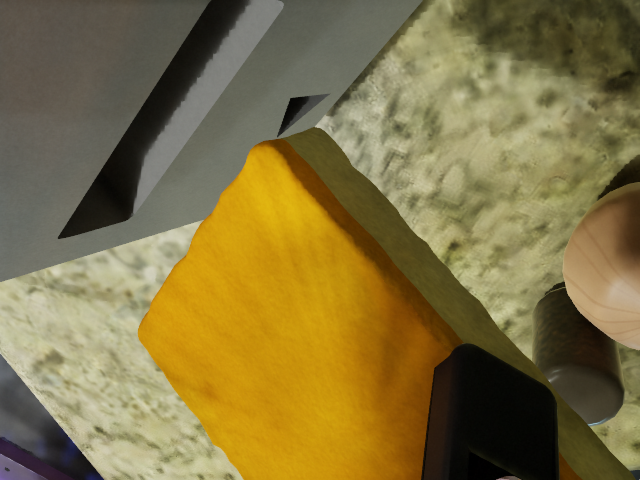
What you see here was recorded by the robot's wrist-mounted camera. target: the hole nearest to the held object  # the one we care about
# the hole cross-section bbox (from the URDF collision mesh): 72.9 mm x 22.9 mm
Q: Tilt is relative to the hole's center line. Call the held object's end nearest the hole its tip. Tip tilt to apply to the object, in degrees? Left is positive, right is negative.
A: -2°
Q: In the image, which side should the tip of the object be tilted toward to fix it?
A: Right
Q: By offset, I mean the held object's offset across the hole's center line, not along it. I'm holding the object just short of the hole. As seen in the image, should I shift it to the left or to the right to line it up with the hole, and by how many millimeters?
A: To the right, 4.9 mm
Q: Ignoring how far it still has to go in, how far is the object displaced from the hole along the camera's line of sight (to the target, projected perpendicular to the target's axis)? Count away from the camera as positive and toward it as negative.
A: +9.7 mm
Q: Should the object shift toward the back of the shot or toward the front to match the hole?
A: Toward the front
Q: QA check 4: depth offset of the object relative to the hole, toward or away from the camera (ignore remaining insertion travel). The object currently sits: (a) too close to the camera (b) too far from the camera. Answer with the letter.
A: b
